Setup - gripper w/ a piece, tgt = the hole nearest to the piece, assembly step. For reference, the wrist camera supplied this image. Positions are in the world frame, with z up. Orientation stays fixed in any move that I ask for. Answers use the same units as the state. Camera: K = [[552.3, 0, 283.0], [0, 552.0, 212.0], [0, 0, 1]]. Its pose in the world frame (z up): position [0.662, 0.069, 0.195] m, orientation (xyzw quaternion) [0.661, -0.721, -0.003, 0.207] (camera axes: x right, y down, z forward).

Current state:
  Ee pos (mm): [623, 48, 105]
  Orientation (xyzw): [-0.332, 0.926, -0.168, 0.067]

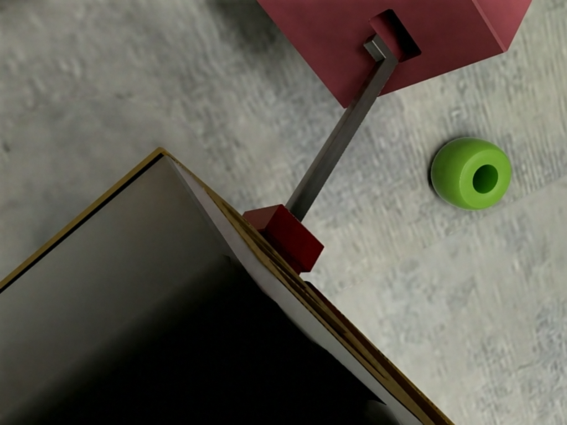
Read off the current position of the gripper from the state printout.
[623, 48, 105]

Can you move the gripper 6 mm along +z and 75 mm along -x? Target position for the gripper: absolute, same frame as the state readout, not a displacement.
[548, 48, 111]
